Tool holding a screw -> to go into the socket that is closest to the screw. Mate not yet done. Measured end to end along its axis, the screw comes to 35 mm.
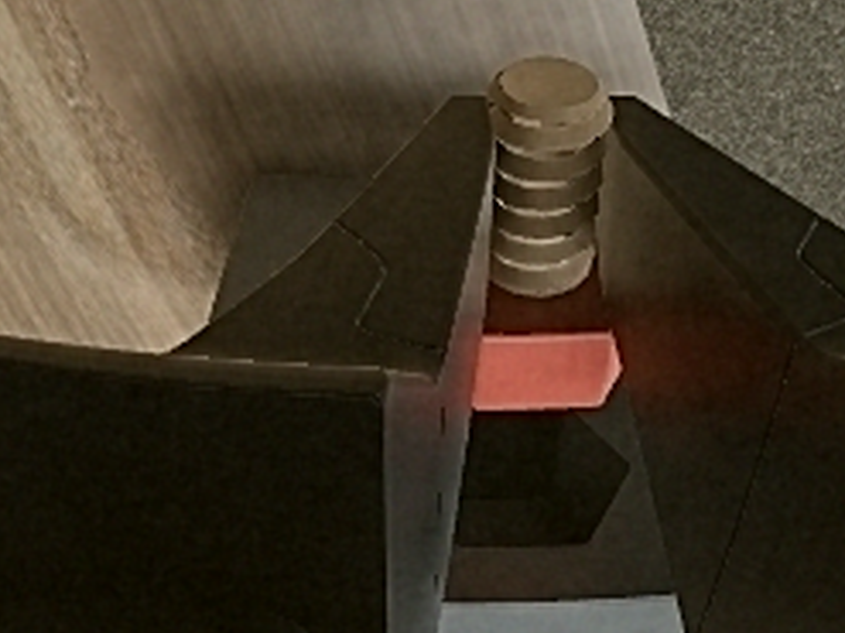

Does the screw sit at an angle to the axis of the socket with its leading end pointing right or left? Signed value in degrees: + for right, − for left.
0
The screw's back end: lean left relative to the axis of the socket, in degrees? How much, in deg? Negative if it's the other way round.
0
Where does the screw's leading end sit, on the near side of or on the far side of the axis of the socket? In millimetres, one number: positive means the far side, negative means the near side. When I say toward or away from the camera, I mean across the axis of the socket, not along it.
-2
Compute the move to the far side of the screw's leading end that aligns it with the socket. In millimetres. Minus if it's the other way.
+2
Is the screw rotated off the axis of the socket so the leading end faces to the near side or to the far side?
far side
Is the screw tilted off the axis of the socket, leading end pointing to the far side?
yes
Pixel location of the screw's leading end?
[528, 334]
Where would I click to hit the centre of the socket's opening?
[515, 469]
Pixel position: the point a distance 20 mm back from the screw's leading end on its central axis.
[541, 202]
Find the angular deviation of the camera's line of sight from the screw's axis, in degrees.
44
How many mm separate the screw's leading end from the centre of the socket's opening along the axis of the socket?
26 mm
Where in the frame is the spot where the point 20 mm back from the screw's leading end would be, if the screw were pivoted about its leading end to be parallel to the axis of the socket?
[542, 189]
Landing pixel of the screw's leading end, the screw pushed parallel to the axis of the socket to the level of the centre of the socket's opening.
[510, 481]
